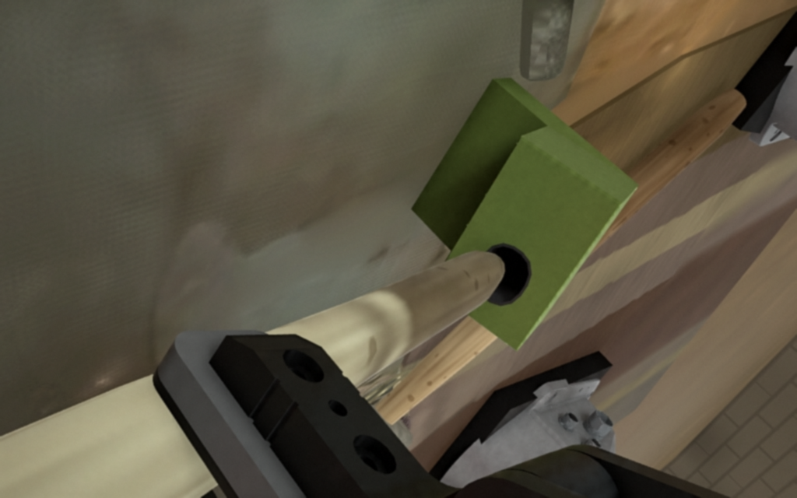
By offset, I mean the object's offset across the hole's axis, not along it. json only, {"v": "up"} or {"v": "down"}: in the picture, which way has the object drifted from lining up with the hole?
{"v": "up"}

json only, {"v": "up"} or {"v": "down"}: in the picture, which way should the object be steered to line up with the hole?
{"v": "down"}

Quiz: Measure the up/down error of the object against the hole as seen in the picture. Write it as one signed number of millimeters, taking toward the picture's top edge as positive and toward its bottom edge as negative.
+1.5 mm

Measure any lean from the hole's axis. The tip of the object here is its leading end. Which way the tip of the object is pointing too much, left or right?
It points too much to the left.

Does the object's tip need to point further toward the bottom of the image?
No

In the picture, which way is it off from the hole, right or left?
left

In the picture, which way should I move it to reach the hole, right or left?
right

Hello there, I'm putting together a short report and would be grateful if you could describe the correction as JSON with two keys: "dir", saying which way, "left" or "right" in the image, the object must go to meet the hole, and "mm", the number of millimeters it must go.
{"dir": "right", "mm": 5.0}
